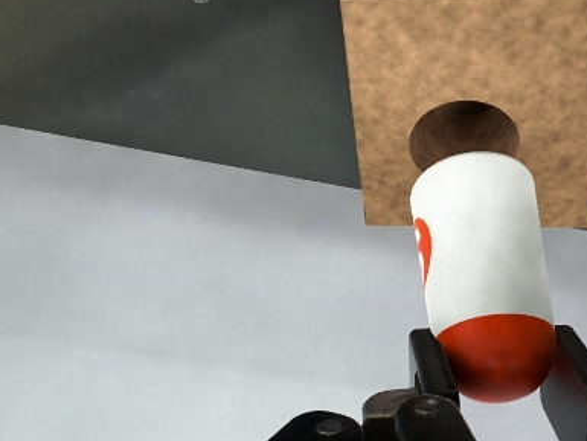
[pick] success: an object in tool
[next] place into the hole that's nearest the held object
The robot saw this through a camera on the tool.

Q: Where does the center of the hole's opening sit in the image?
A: (463, 145)
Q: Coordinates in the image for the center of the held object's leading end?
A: (470, 186)
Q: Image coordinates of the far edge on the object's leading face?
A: (469, 220)
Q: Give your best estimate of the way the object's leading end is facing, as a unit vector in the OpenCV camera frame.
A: [-0.04, -0.85, 0.52]
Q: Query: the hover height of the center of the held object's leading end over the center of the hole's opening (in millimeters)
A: 29 mm
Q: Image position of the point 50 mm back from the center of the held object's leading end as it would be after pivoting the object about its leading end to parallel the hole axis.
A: (473, 339)
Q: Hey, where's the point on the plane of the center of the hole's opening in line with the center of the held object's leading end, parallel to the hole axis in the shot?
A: (469, 121)
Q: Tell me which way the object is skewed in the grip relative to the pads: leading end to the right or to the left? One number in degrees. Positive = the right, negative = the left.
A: -1
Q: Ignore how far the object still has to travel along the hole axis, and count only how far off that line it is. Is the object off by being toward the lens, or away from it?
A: Toward the lens, 9 mm.
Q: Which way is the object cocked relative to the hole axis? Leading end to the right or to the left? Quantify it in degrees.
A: left, 6 degrees
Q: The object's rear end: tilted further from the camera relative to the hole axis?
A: yes
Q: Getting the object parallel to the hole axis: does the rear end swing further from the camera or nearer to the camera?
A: nearer
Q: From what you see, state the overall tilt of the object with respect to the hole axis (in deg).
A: 11 degrees
